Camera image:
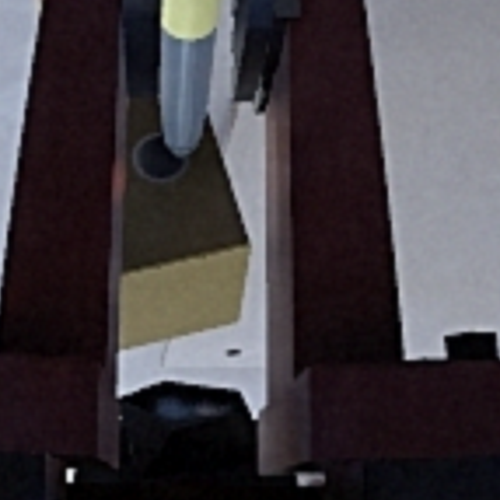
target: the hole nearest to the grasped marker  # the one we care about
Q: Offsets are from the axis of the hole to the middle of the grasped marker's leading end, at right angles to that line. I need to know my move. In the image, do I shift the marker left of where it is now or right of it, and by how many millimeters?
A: Left of it, 3.8 mm
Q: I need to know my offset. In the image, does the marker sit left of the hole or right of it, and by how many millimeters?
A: Right of it, 3.8 mm
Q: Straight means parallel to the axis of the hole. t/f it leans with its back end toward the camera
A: true
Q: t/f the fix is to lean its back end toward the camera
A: false
